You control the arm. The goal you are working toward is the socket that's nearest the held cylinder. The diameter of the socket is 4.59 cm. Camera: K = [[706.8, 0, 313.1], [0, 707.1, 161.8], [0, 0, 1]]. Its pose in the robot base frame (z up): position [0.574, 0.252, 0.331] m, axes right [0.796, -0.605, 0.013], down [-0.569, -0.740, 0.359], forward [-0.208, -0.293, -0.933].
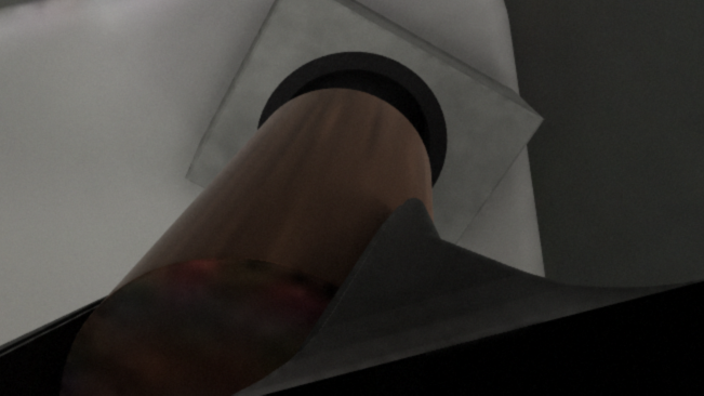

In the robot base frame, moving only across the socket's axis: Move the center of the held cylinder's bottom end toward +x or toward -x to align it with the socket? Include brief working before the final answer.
Move to the right ≈ 4.8 mm, along [0.88, -0.47, 0.00]
Move away from the viewer ≈ 6.3 mm, along [-0.47, -0.88, 0.00]
x: 4.8 × 0.88 + 6.3 × -0.47 = 1.3 mm
Answer: +x
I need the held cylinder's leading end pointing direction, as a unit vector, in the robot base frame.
[0.08, -0.15, -0.98]
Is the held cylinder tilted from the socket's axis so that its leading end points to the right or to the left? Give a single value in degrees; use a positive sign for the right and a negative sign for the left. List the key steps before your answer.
Leading end at (338, 178)
50 mm back along its center line: (306, 266)
If it were straight, that would be at (351, 287)
The difference has a component of 40.8 px to the left
At about 5.76 px/mm, that's 40.8 / 5.76 = 7.1 mm
Its back end leans asin(7.1 / 50) = 8° that way, so its leading end points to the right
Answer: +8
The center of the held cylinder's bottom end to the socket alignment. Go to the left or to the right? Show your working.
Leading end at (338, 178), socket at (351, 146)
Gap along the axis ≈ 38.1 mm
Pushed straight in, it lands at (332, 128)
Its miss has a component of 16.4 px to the left
Scale that way ≈ 3.43 px/mm
Offset = 16.4 / 3.43 = 4.8 mm
Answer: right
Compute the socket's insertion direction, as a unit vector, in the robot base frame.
[0.00, 0.00, -1.00]
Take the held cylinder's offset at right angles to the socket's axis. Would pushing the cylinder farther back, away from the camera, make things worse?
No
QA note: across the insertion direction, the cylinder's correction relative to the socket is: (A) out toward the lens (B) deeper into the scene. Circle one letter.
B
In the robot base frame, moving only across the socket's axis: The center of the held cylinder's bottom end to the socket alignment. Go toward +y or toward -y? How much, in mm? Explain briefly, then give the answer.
Move to the right ≈ 4.8 mm, along [0.88, -0.47, 0.00]
Move away from the viewer ≈ 6.3 mm, along [-0.47, -0.88, 0.00]
y: 4.8 × -0.47 + 6.3 × -0.88 = -7.8 mm
Answer: 7.8 mm -y
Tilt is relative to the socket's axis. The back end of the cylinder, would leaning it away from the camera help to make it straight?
Yes
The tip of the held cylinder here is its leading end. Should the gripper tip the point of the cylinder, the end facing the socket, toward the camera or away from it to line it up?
Toward the camera
